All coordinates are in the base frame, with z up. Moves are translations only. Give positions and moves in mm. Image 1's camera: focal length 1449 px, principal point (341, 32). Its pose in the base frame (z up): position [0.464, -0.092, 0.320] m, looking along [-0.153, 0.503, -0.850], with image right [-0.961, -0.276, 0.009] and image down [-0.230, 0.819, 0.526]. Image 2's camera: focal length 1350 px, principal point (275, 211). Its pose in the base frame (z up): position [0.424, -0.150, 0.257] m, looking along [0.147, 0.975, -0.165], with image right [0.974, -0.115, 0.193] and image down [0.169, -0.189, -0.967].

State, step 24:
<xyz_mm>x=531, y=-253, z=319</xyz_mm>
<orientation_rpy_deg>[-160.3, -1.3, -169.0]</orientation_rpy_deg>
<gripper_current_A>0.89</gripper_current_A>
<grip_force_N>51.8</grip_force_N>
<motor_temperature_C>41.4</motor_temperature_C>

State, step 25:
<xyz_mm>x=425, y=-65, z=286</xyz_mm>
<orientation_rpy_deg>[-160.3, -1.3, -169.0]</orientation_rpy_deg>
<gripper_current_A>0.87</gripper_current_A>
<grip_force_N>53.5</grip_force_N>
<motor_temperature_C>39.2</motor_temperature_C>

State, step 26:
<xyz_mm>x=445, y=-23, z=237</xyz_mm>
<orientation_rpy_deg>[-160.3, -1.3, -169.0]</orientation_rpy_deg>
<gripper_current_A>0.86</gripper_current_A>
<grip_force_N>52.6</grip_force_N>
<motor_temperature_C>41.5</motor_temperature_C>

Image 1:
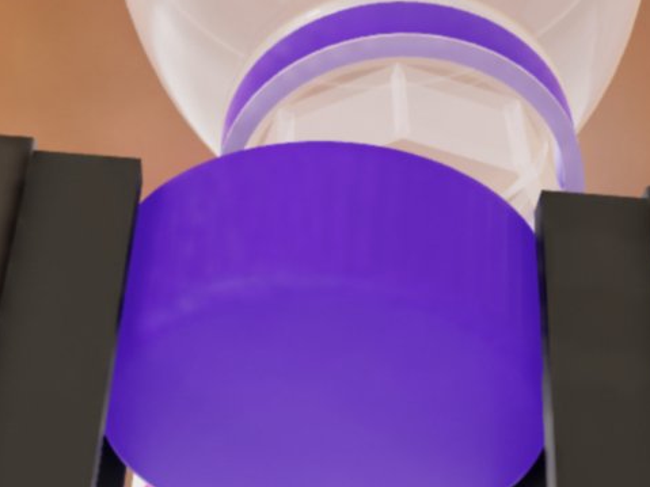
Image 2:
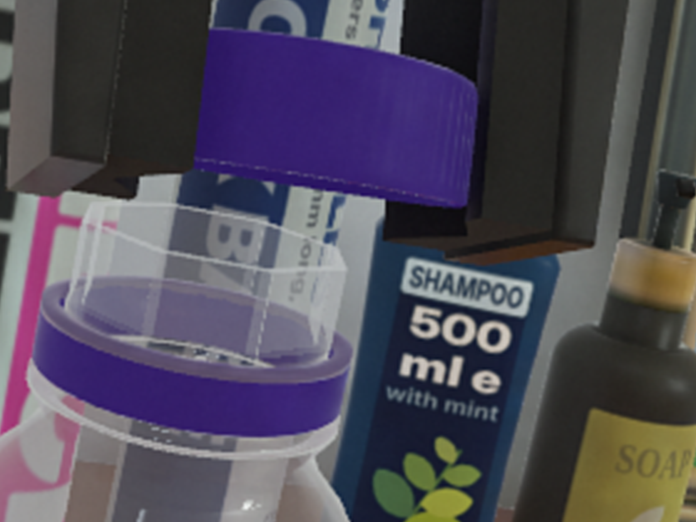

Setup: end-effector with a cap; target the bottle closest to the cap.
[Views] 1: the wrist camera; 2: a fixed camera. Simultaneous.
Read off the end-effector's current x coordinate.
445 mm
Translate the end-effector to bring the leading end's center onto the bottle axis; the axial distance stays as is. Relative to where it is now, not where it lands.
x=-7, y=2, z=0
